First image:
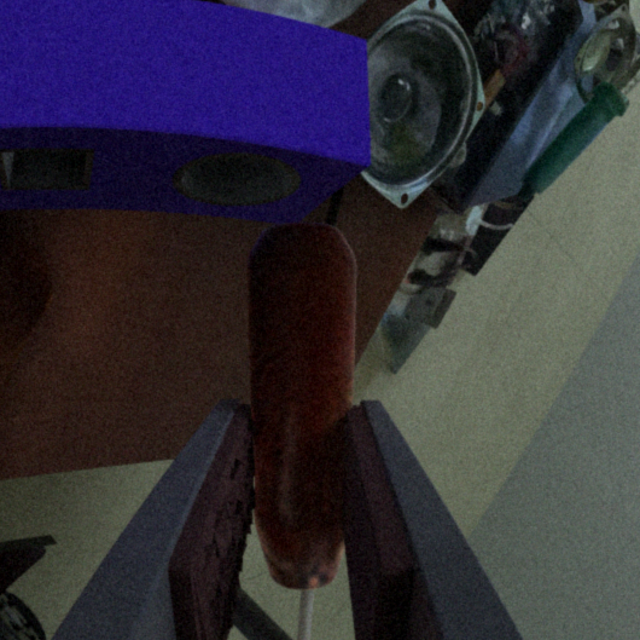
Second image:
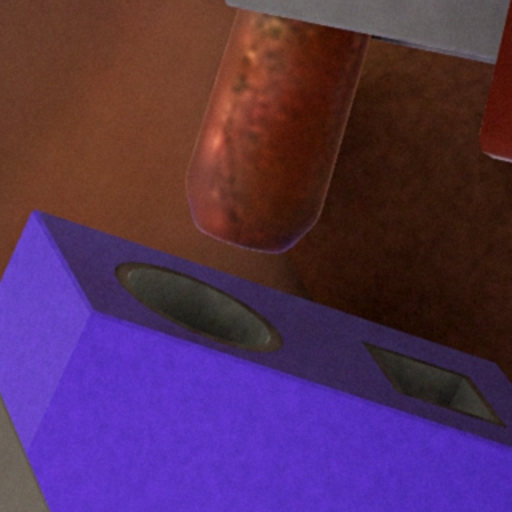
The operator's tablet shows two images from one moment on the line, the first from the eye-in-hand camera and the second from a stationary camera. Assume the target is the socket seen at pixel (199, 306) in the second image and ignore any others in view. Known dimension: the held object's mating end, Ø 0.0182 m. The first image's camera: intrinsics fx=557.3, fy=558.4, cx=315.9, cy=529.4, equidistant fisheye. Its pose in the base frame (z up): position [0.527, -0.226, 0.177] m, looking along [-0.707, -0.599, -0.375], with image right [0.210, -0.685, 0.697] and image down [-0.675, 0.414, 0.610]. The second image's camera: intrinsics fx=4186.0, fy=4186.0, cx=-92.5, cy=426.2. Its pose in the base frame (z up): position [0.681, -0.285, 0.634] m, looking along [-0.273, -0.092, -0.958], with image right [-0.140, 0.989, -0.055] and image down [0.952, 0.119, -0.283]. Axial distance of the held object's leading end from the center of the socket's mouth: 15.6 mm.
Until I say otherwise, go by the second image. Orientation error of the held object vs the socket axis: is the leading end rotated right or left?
right
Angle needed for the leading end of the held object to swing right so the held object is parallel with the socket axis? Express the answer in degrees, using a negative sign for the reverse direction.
-7.9
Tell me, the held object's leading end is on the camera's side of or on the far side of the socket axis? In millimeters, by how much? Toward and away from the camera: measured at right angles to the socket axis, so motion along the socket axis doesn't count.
camera's side, 19 mm
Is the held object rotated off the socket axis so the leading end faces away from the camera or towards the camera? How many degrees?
towards, 8.5 degrees
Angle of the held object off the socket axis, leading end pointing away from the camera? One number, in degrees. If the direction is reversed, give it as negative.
-8.5
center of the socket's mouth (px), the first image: [236, 181]
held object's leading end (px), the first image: [302, 226]
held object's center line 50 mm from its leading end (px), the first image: [298, 510]
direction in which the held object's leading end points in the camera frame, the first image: [0.02, -0.93, -0.36]
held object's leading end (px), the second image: [238, 242]
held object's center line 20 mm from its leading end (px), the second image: [283, 96]
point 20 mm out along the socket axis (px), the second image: [259, 177]
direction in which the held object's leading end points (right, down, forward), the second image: [-0.28, 0.94, 0.18]
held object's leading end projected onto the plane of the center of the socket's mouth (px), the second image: [189, 346]
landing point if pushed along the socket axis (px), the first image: [302, 147]
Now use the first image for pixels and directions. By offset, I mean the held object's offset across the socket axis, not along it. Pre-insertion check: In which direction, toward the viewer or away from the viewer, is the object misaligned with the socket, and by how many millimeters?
Toward the viewer, 15 mm
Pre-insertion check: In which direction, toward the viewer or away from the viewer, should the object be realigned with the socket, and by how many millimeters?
Away from the viewer, 15 mm
